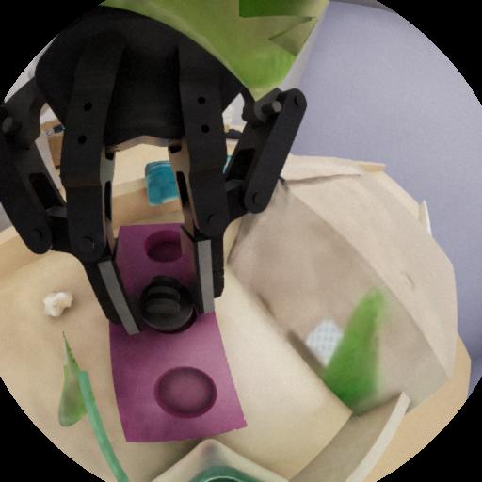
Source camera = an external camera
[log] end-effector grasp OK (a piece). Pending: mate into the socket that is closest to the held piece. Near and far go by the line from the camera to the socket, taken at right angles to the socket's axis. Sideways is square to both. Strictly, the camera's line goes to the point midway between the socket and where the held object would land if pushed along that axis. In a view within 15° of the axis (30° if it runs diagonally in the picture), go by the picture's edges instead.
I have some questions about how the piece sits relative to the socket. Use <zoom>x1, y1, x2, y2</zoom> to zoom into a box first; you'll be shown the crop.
<zoom>110, 260, 220, 370</zoom>
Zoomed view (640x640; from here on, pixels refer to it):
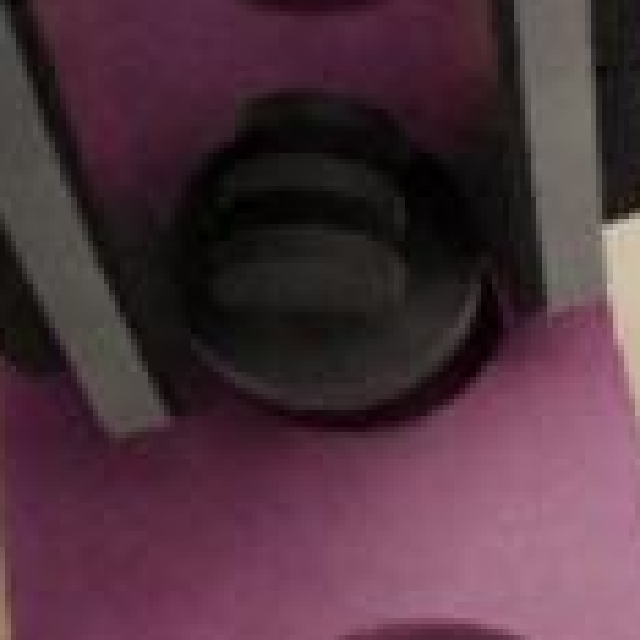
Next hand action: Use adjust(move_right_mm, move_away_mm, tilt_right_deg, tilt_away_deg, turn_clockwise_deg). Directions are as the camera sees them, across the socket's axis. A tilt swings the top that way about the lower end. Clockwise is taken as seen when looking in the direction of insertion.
adjust(1.9, -1.0, -1, -3, 0)
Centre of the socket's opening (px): [350, 289]
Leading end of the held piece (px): [327, 280]
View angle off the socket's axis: 20.0°
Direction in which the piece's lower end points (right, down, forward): [-0.23, 0.69, 0.69]
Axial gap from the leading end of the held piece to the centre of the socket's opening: 1.3 mm
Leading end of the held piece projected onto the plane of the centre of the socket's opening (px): [328, 284]
